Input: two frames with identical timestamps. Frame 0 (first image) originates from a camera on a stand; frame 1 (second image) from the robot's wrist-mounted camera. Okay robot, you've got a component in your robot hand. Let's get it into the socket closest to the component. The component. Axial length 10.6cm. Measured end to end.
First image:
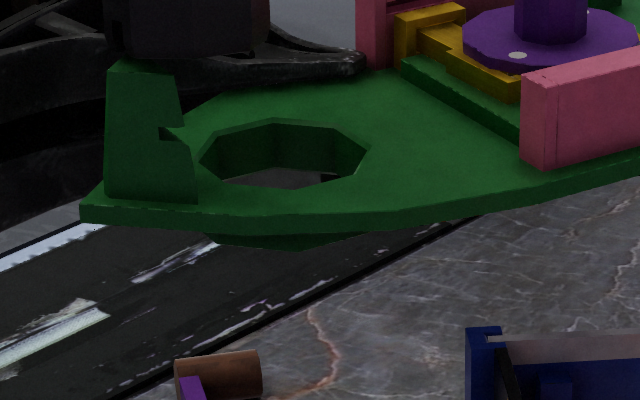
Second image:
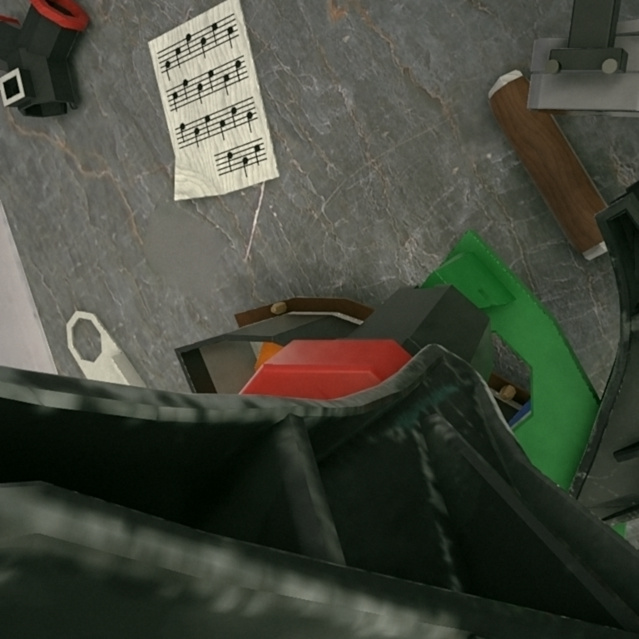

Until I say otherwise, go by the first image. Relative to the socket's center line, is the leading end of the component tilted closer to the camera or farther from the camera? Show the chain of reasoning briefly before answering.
If it were straight, the component would be seen about 69° from end-on
It's seen about 80° from end-on
Its rear end leans 80 - 69 = 11° farther from the camera, so its leading end points closer to the camera
So: Closer
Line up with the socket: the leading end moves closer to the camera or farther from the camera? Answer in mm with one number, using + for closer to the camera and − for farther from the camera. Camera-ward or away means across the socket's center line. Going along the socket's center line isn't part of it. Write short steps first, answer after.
The first image: leading end at (188, 45), socket at (284, 152)
The second image: leading end at (433, 339), socket at (473, 387)
Let g be the gap along the axis, d the offset away from the first image's camera, and s the offset to the right in the first image
s ≈ -24.8 mm
In the first image it looks 29.5 mm out along the axis: 0.91 g + 0.41 d + 0.01 s = 29.5
In the second image it looks -21.3 mm across the axis (down is positive): 0.93 d + 0.36 s = -21.3
Solving: g = 38.7 mm, d = -13.3 mm
So: -13.3
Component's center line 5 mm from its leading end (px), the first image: (187, 27)
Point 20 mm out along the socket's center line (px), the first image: (281, 87)
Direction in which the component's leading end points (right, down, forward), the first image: [0.04, 0.97, 0.25]
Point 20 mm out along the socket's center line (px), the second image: (456, 401)
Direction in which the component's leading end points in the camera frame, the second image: [0.36, -0.28, 0.89]
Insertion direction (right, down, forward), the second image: [0.52, -0.19, 0.83]
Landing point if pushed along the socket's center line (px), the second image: (470, 318)
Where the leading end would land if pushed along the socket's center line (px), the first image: (196, 176)
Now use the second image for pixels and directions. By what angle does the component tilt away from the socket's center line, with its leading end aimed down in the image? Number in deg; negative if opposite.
-4
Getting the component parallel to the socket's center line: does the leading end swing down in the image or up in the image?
Down
